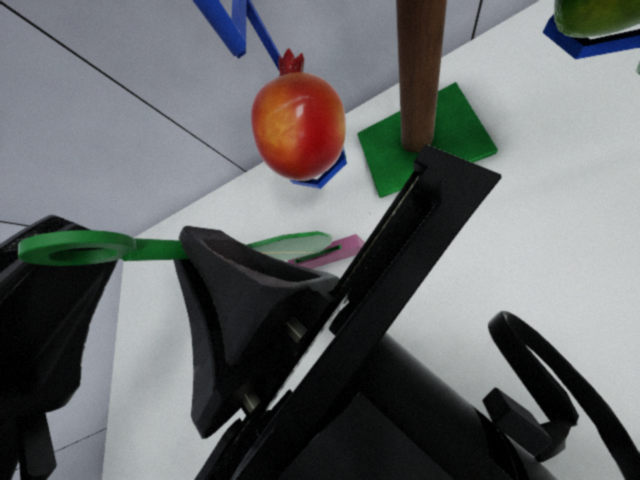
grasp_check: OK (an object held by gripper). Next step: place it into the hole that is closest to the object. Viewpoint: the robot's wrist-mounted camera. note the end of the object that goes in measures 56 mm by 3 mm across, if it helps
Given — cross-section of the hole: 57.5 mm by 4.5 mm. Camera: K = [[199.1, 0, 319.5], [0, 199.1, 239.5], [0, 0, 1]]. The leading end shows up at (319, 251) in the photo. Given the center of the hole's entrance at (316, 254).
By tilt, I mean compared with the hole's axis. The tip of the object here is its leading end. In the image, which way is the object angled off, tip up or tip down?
Tip up
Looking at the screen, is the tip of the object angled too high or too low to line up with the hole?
Too high
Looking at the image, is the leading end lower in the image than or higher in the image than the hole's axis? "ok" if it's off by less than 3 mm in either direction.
Higher
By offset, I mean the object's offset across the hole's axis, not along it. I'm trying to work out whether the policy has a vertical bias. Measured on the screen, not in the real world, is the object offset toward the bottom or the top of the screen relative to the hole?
Top
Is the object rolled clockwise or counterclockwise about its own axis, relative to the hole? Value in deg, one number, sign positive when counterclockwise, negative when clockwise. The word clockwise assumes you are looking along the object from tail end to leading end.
1
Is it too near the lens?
Yes
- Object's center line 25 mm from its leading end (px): (308, 251)
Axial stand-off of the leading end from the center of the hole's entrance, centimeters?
Unclear from this far: roughly 0.10 to 2.50 cm. A closer look would settle it.
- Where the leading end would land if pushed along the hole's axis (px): (321, 251)
